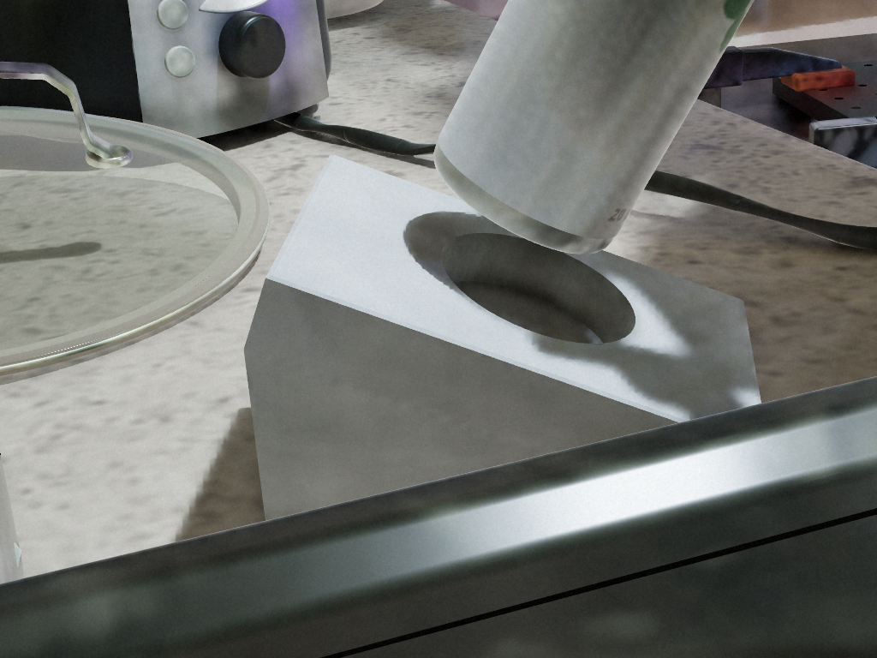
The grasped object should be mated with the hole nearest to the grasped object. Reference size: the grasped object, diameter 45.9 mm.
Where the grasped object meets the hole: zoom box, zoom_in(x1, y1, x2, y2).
zoom_in(310, 0, 810, 500)
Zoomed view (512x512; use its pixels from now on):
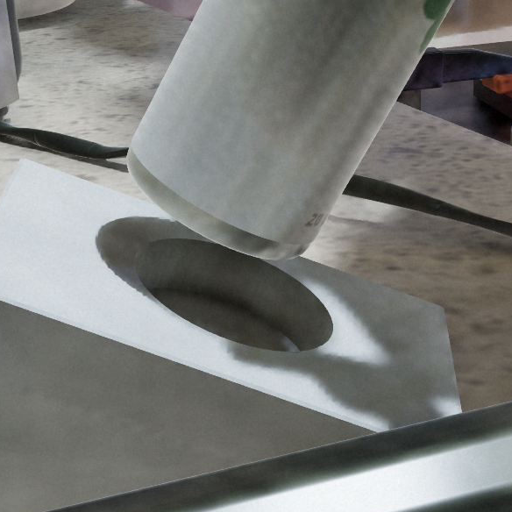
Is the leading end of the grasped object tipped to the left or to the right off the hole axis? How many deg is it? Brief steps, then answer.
Leading end at (212, 210)
30 mm back along its center line: (276, 92)
If it were straight, that would be at (259, 87)
The difference has a component of 17.2 px to the right
At about 4.68 px/mm, that's 17.2 / 4.68 = 3.7 mm
Its rear end leans asin(3.7 / 30) = 7° that way, so its leading end points to the left
So: 7 degrees left
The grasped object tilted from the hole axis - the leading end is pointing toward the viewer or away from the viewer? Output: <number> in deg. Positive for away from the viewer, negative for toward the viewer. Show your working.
Leading end at (212, 210)
30 mm back along its center line: (276, 92)
If it were straight, that would be at (259, 87)
The difference has a component of 3.3 px away from the viewer
At about 1.36 px/mm, that's 3.3 / 1.36 = 2.4 mm
Its rear end leans asin(2.4 / 30) = 5° that way, so its leading end points toward the viewer
So: -5
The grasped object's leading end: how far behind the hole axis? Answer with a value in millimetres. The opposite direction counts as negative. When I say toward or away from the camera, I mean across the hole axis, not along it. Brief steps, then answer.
Leading end at (212, 210), hole at (234, 292)
Gap along the axis ≈ 13.8 mm
Pushed straight in, it lands at (191, 263)
Its miss has a component of 11.1 px away from the viewer
Scale that way ≈ 1.82 px/mm
Offset = 11.1 / 1.82 = 6.1 mm
So: 6.1
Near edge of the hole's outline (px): (218, 336)
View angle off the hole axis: 66 degrees
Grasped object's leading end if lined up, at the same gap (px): (256, 238)
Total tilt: 8 degrees
